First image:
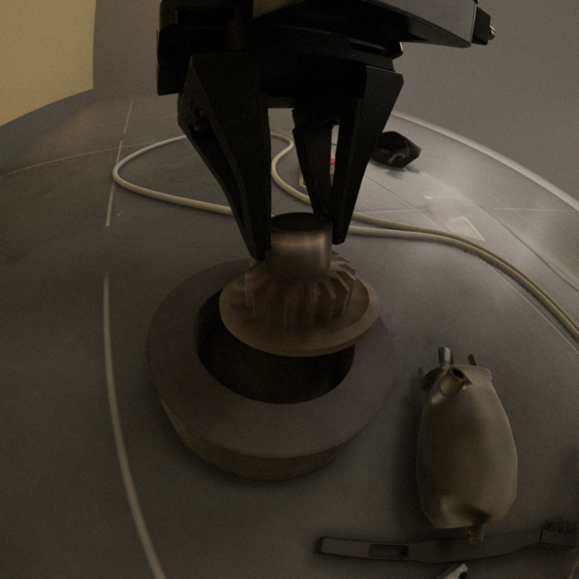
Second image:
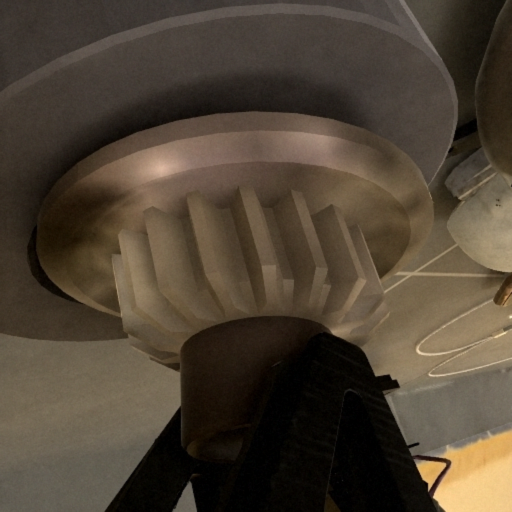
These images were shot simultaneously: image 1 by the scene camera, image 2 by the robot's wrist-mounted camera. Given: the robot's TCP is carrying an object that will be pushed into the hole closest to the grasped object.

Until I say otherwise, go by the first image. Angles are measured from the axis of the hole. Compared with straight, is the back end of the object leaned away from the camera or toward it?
Away from the camera
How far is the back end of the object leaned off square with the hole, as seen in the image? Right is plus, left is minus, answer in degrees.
-10°
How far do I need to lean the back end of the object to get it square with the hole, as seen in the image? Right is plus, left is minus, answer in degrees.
10°
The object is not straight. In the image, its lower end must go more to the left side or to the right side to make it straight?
left
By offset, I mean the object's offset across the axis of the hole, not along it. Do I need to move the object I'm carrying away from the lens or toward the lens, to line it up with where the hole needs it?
I need to move it toward the lens.
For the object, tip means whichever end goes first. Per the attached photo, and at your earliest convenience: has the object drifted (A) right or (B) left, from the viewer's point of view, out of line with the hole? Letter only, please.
A
